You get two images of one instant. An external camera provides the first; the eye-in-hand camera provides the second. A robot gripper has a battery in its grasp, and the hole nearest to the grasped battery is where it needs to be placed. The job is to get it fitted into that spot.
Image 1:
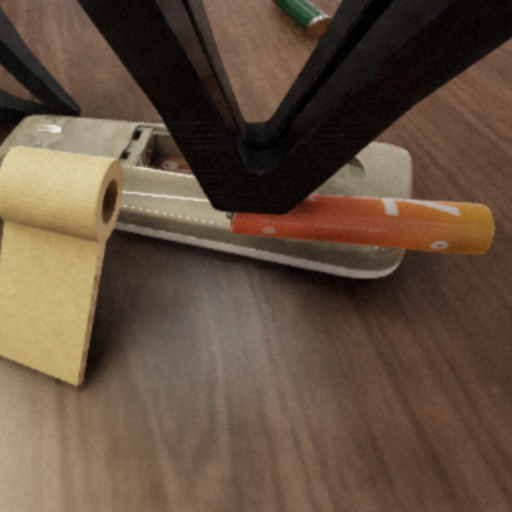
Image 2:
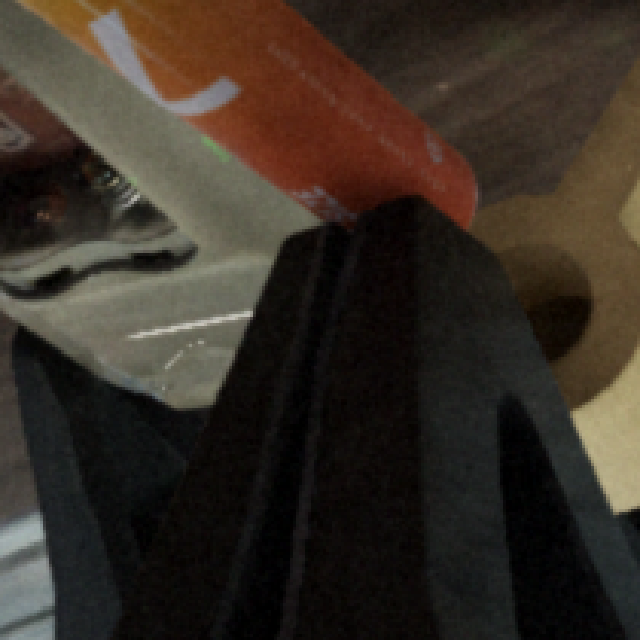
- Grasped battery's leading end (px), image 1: (226, 210)
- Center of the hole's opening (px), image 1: (109, 201)
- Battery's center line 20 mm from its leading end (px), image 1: (331, 218)
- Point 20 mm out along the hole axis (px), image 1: (191, 216)
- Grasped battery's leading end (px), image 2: (431, 216)
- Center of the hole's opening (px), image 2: (527, 304)
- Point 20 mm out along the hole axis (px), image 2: (459, 213)
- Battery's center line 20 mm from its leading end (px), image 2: (281, 98)
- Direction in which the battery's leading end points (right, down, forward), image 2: [0.51, 0.47, 0.72]
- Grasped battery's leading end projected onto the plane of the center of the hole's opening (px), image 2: (530, 342)
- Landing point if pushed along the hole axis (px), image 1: (109, 190)
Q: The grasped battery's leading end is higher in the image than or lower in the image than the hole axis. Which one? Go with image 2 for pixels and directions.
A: Lower
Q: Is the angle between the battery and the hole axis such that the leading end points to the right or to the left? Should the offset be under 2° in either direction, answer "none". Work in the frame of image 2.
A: Right
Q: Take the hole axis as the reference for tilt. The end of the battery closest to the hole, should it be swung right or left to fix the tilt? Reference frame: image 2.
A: It should be swung left.
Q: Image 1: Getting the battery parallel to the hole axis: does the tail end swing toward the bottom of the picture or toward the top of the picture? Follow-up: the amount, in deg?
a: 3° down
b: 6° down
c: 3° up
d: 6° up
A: b
